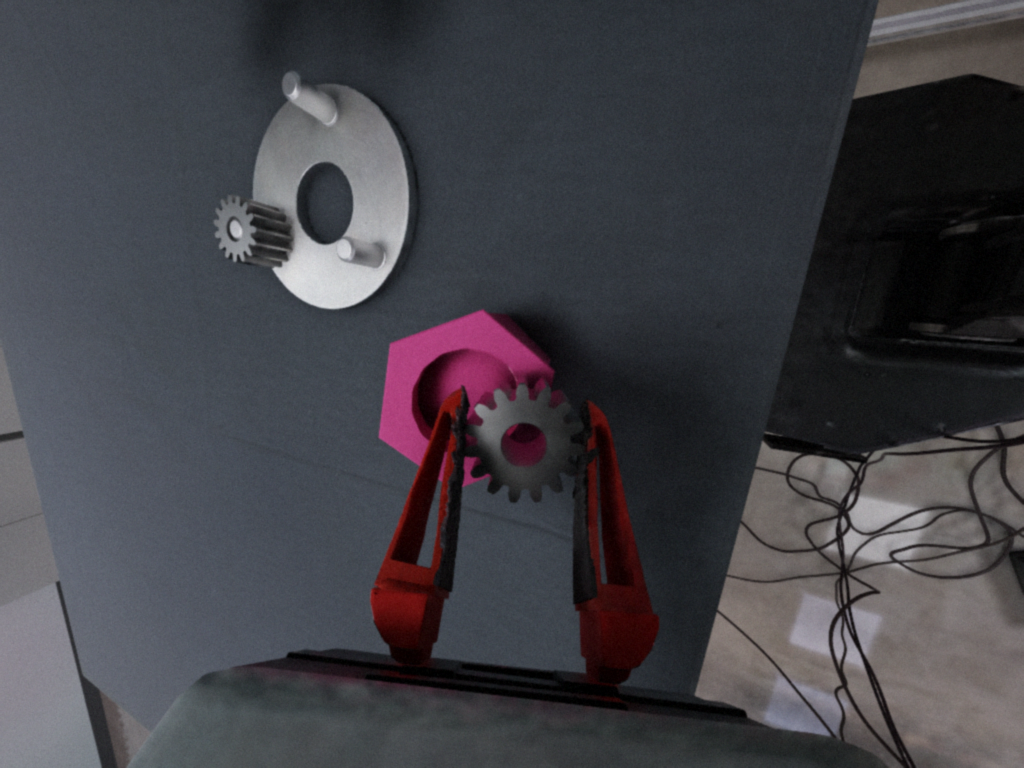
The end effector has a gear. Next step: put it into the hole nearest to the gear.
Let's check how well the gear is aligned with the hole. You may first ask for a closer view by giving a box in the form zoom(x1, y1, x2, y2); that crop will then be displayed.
zoom(250, 160, 630, 540)
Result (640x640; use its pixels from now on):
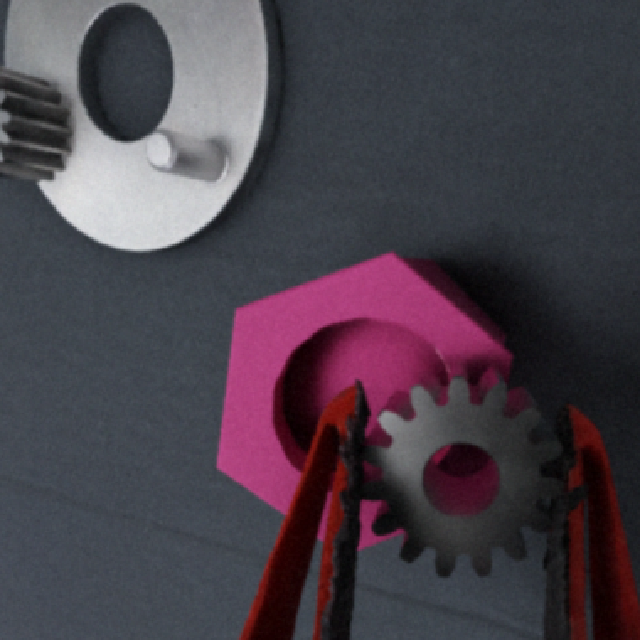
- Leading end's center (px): (460, 447)
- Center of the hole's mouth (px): (367, 410)
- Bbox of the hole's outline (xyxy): [272, 318, 458, 498]
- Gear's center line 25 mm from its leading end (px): (461, 479)
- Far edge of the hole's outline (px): (391, 495)
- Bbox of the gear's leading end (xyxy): [375, 361, 547, 528]
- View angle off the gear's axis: 15°
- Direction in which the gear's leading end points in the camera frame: [0.03, -0.14, 0.99]
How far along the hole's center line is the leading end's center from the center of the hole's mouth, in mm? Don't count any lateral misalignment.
Can't tell exactly when looking along the axis: roughly 0 to 15 mm. A look from the side would help.
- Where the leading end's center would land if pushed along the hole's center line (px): (456, 437)
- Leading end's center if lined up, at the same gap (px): (367, 418)
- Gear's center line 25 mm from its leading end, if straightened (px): (480, 483)
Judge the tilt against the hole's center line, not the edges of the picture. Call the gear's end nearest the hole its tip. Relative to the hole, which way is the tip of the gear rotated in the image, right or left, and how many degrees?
Right, 8 degrees
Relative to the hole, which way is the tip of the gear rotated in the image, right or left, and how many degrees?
Right, 8 degrees
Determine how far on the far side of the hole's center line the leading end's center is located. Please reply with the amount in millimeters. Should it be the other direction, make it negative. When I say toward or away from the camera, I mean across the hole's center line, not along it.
+13.3
